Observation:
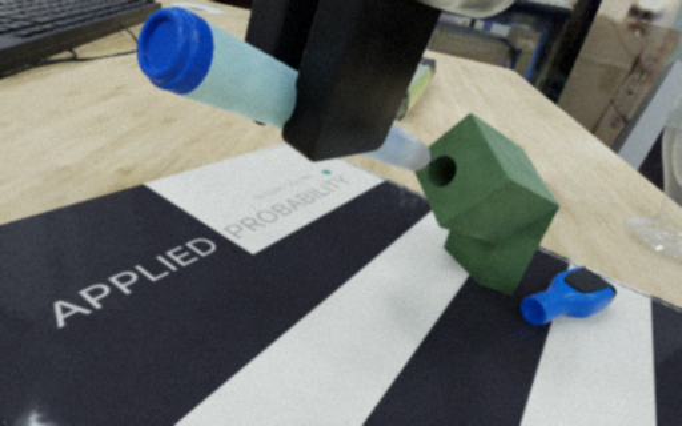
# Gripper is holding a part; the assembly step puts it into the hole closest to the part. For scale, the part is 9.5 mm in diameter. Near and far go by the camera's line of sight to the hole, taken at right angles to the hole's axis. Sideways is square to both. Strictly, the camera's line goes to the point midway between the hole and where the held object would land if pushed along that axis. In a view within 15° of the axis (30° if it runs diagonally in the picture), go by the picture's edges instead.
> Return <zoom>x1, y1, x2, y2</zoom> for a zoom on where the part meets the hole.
<zoom>320, 40, 530, 250</zoom>
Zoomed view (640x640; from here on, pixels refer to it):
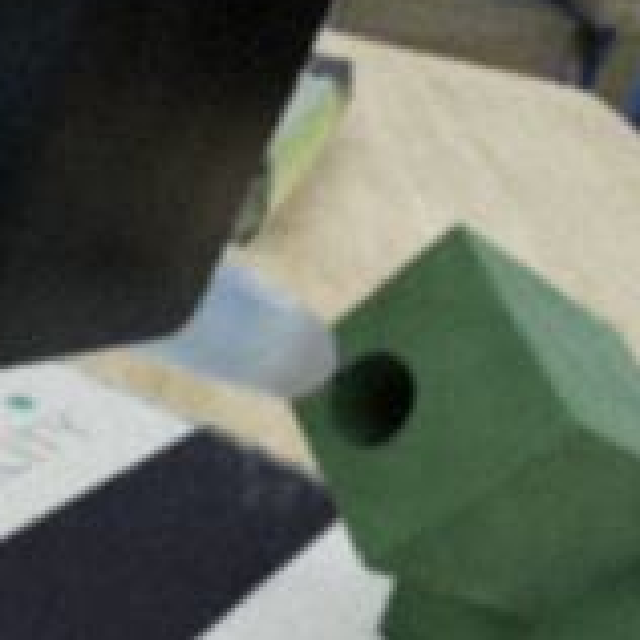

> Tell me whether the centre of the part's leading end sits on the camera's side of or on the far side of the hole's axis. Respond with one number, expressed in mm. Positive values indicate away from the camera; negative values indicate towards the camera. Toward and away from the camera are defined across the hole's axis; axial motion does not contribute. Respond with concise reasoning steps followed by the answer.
Leading end at (333, 372), hole at (371, 400)
Gap along the axis ≈ 11.2 mm
Pushed straight in, it lands at (391, 399)
Its miss has a component of 17.6 px towards the camera
Scale that way ≈ 7.48 px/mm
Offset = 17.6 / 7.48 = 2.4 mm
Final answer: -2.4

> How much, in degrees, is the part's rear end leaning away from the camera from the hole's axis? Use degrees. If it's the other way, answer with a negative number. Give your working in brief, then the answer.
If it were straight, the part would be seen about 38° from end-on
It's seen about 20° from end-on
Its rear end leans 38 - 20 = 18° towards the camera, so its leading end points away from the camera
Final answer: -18

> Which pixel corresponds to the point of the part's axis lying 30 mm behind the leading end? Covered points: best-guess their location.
(220, 322)

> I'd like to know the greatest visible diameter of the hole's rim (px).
100 px

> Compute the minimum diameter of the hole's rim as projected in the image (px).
80 px

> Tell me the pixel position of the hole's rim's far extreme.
(335, 383)

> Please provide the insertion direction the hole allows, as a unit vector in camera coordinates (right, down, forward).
[0.71, 0.18, 0.68]

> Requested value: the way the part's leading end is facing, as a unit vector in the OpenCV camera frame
[0.50, 0.03, 0.87]

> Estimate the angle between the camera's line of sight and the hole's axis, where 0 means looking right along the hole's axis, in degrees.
36°

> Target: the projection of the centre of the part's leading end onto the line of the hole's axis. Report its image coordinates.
(312, 373)

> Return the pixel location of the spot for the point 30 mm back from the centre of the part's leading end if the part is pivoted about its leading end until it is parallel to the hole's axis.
(138, 281)
